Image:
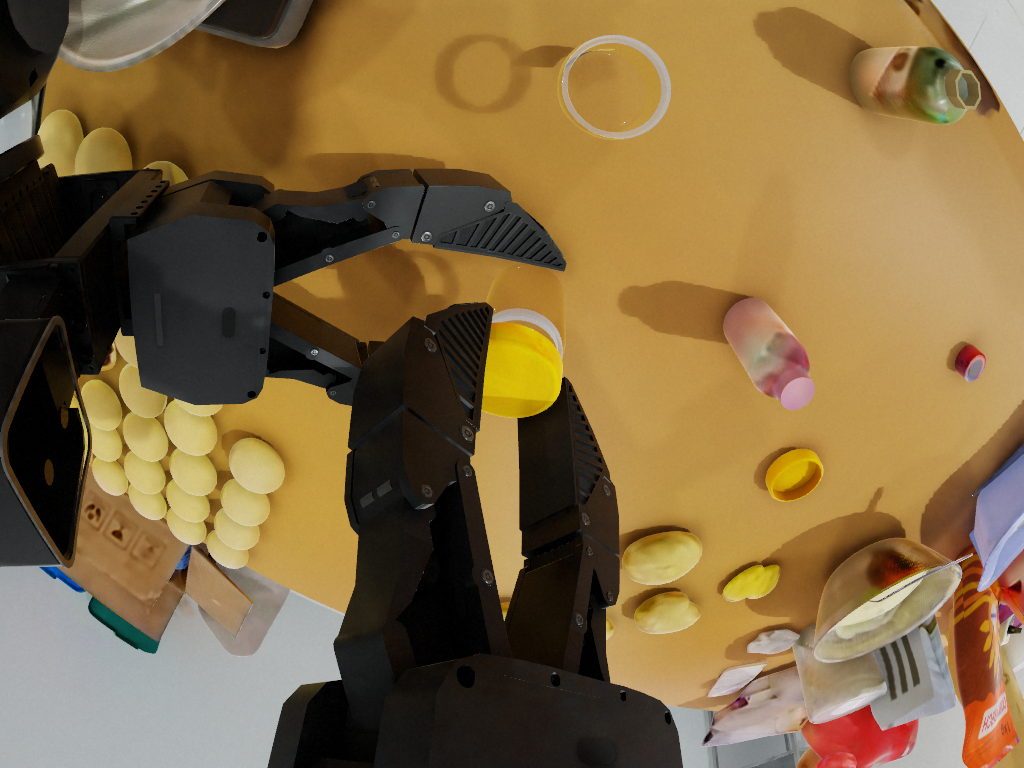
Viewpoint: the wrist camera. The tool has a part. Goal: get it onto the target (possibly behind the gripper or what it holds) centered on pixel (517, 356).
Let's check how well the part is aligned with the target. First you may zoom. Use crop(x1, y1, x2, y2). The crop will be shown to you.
crop(430, 270, 600, 440)
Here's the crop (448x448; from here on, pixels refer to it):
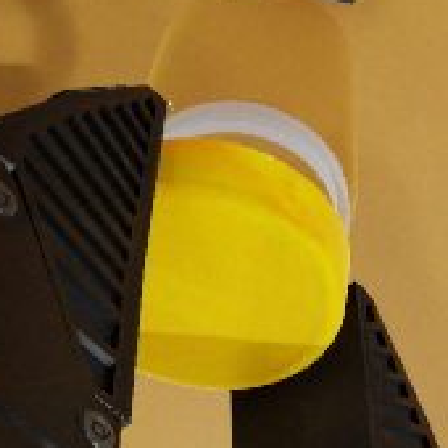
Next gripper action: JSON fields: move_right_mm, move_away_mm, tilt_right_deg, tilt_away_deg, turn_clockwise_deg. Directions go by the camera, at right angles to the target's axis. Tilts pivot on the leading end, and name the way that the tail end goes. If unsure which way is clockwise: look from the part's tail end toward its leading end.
{"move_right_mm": 3.1, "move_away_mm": 1.7, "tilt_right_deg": 2, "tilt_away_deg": -14, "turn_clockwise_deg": 0}
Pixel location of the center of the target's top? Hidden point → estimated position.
(231, 227)
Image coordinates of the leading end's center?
(208, 243)
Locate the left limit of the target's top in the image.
(114, 207)
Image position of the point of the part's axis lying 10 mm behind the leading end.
(197, 290)
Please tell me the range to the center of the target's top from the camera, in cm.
20.1 cm
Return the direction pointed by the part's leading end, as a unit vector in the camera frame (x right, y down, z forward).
[0.16, -0.72, 0.68]
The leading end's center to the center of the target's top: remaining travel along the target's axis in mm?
9 mm
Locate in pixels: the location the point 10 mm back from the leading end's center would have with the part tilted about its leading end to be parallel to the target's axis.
(201, 278)
